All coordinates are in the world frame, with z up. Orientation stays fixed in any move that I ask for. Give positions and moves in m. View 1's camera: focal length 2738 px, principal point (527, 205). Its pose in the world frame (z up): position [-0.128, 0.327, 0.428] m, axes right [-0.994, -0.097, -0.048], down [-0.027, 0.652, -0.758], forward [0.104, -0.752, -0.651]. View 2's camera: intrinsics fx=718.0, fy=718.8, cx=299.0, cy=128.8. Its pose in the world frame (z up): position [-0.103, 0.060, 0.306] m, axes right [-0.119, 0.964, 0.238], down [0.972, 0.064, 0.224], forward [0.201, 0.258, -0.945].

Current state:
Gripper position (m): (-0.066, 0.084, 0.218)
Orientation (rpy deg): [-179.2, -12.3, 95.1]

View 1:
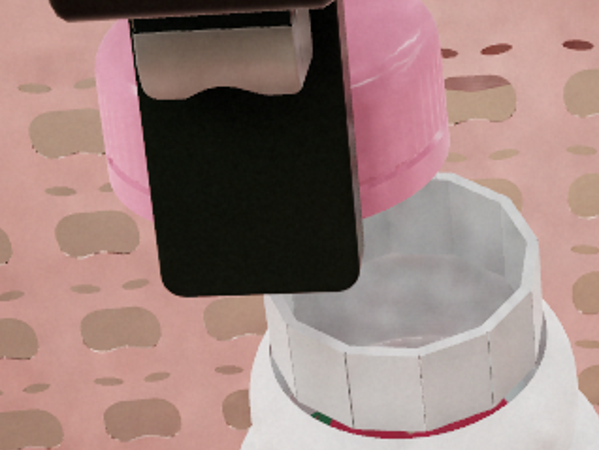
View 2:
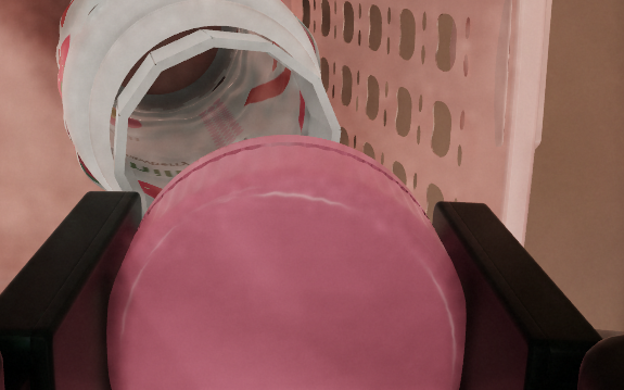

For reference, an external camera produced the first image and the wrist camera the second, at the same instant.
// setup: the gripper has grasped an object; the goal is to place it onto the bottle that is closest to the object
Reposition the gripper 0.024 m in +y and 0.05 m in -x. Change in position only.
(-0.050, 0.024, 0.000)
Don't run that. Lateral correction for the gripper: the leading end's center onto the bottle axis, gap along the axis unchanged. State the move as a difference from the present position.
(-0.012, -0.005, 0.000)
